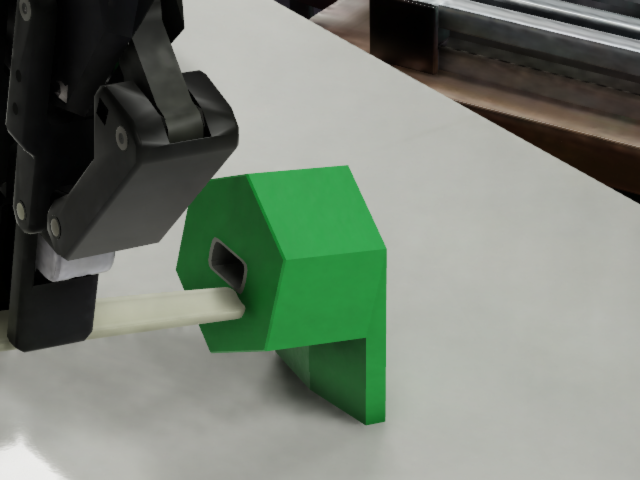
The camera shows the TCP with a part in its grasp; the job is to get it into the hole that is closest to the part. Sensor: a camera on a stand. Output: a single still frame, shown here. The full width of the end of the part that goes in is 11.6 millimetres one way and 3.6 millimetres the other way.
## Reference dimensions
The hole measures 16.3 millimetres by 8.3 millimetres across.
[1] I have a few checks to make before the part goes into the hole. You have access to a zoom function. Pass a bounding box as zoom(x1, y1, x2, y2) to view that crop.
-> zoom(100, 140, 330, 370)
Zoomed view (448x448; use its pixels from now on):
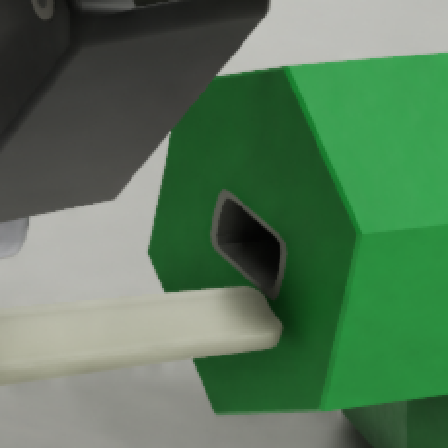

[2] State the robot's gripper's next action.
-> Twist the part 16° counterclockwise, as seen from its tail end. Shift the part 10.5 mm toward the top of the picture and 4.6 mm to the far side. Then push it straight in.
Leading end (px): [270, 315]
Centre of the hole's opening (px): [248, 243]
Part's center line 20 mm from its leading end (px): [149, 329]
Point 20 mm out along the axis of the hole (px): [129, 257]
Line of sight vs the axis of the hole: 57°
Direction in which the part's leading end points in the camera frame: [0.83, -0.08, 0.55]

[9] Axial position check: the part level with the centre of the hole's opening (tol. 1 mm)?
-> Yes
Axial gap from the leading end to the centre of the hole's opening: 0.6 mm
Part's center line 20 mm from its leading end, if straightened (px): [151, 330]
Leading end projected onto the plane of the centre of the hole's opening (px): [274, 315]
